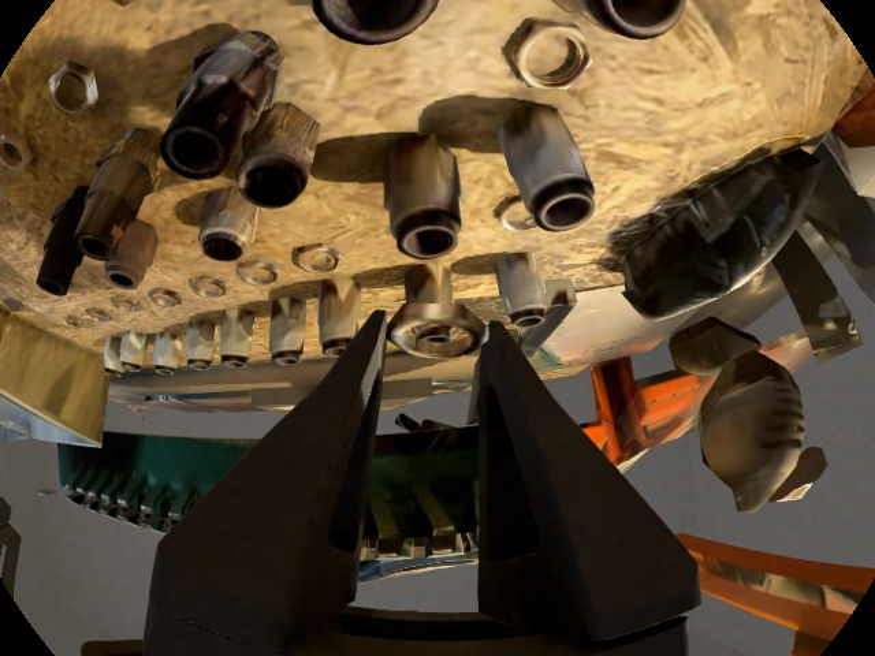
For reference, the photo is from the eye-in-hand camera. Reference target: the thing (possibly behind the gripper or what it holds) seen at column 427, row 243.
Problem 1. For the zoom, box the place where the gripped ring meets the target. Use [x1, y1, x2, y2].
[350, 140, 580, 370]
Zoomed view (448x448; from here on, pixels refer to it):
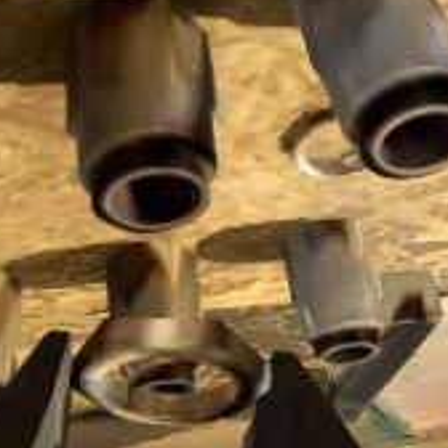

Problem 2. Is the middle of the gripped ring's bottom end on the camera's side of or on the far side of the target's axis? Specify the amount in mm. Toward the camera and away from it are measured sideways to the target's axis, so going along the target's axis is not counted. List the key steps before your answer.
Leading end at [169, 365], target at [151, 201]
Gap along the axis ≈ 34.2 mm
Pushed straight on, it lands at [149, 170]
Its miss has a component of 31.3 px towards the camera
Scale that way ≈ 3.38 px/mm
Offset = 31.3 / 3.38 = 9.3 mm
Answer: 9.3 mm to the camera's side

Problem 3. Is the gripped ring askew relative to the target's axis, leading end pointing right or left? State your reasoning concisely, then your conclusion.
Leading end at [169, 365]
10 mm back along its center line: [165, 430]
If it were straight, that would be at [176, 433]
The difference has a component of 10.6 px left
At about 7.38 px/mm, that's 10.6 / 7.38 = 1.4 mm
Its tail end leans asin(1.4 / 10) = 8° that way, so its leading end points right
Answer: right

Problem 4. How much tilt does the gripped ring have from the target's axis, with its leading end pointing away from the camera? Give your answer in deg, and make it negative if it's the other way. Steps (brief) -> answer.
Leading end at [169, 365]
10 mm back along its center line: [165, 430]
If it were straight, that would be at [176, 433]
The difference has a component of 2.4 px towards the camera
At about 1.85 px/mm, that's 2.4 / 1.85 = 1.3 mm
Its tail end leans asin(1.3 / 10) = 7° that way, so its leading end points away from the camera
Answer: 7

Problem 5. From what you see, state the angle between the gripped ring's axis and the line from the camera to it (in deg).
63

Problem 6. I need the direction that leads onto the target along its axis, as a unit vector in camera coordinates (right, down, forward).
[-0.09, -0.93, 0.35]

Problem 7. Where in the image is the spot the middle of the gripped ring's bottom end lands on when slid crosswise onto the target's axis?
[169, 386]

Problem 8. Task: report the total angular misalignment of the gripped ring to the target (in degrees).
11
